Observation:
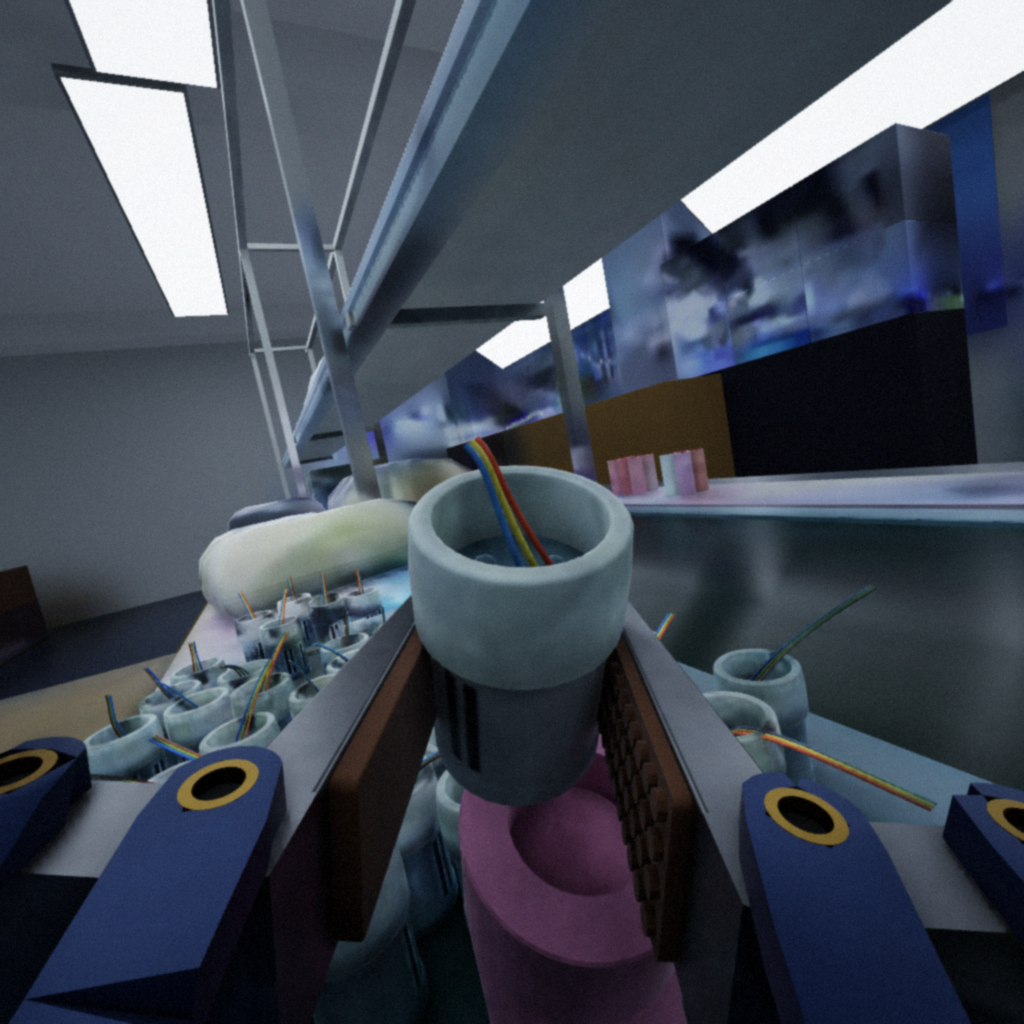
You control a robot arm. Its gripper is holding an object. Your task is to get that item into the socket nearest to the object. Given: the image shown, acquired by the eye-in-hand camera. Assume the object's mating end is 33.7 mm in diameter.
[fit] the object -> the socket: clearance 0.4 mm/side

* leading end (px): [516, 725]
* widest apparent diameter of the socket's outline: 156 px
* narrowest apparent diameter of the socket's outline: 137 px
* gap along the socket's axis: 30.1 mm
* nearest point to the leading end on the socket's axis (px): [589, 725]
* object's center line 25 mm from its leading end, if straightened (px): [518, 633]
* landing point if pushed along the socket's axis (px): [515, 812]
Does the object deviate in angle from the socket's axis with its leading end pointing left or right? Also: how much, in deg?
1° left
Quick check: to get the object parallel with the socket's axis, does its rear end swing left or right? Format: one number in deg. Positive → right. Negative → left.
-1
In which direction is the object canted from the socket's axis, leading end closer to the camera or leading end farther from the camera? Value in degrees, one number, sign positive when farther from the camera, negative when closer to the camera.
4
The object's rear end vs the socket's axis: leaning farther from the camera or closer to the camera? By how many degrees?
4° closer
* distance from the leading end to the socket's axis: 15.3 mm
